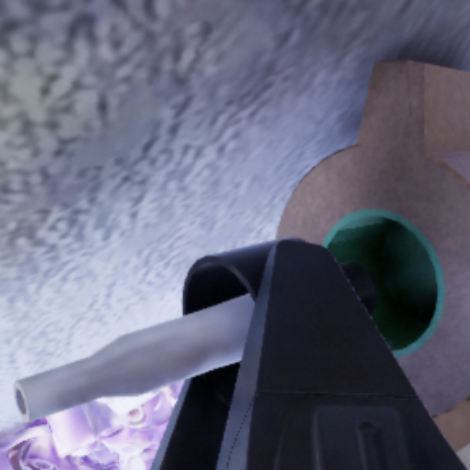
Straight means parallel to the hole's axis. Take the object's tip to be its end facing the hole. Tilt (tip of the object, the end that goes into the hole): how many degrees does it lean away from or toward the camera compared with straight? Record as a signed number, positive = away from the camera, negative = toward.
-11°
